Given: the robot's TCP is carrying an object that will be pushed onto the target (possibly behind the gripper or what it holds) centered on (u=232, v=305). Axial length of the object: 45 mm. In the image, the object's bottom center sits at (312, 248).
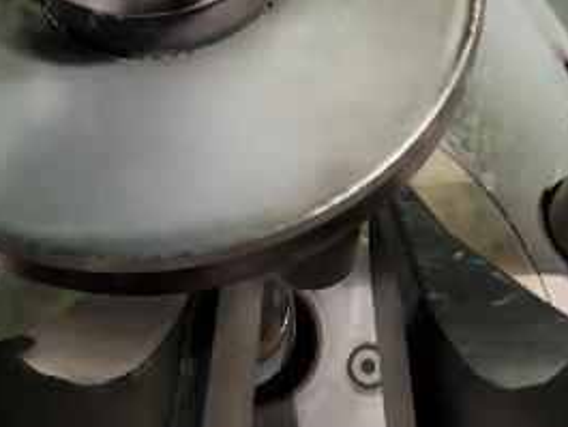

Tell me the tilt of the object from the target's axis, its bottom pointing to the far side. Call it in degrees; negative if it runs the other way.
-8

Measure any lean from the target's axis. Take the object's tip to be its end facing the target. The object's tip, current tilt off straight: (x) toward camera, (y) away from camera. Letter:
x

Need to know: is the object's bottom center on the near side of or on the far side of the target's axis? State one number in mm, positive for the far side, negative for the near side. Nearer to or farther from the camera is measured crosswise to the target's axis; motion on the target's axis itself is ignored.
5.2

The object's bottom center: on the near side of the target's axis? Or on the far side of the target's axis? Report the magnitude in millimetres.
5.2 mm to the far side

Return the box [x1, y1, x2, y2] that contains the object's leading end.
[266, 206, 359, 292]

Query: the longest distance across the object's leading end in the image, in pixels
93

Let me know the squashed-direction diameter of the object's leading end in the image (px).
85

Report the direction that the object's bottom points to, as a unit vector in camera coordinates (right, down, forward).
[0.02, 0.69, 0.72]

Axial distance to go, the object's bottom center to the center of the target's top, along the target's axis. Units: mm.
11.0 mm

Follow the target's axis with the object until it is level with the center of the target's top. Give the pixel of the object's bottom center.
(312, 267)
